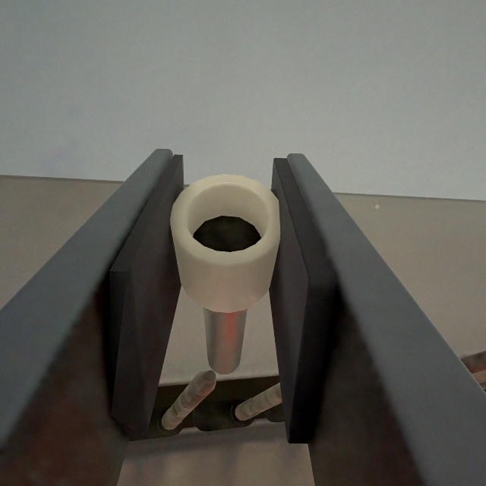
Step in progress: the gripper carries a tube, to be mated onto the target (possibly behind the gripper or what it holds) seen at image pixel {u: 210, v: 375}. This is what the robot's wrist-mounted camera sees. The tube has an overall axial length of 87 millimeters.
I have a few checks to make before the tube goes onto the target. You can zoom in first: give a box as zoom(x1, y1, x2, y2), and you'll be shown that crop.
zoom(170, 310, 270, 410)
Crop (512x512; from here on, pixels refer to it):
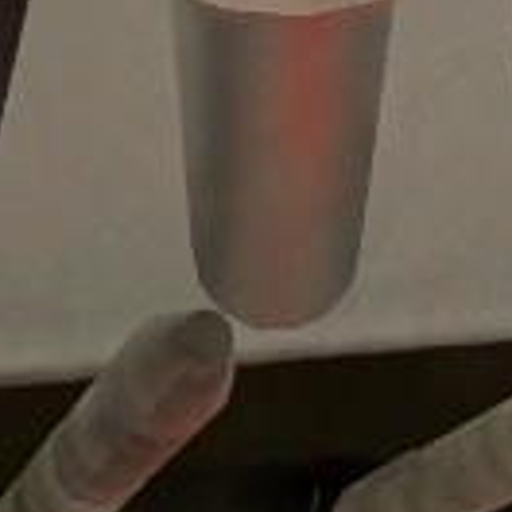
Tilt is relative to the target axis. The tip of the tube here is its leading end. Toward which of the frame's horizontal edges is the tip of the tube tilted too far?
Toward the bottom edge
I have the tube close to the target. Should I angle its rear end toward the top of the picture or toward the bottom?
Bottom
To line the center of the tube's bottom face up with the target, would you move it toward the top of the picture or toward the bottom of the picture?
Down
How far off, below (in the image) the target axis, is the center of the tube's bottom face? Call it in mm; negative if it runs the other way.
-5.6
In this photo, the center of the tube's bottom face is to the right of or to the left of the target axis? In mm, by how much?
4.0 mm right
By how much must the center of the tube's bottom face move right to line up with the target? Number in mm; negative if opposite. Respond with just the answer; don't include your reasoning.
-4.0
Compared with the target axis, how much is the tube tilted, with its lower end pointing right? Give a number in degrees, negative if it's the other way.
12
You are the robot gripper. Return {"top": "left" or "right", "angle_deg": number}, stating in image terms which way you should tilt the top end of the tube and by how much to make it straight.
{"top": "right", "angle_deg": 12}
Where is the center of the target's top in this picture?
(205, 337)
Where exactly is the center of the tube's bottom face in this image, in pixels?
(276, 245)
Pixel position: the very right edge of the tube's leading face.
(361, 245)
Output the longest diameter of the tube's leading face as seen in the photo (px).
169
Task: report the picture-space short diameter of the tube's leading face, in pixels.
164
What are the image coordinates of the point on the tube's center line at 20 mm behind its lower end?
(278, 149)
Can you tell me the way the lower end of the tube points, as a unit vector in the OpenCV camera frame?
[-0.05, 0.55, 0.83]
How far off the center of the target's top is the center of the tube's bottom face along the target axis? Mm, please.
4.9 mm
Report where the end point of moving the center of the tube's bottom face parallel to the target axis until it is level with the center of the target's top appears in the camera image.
(262, 262)
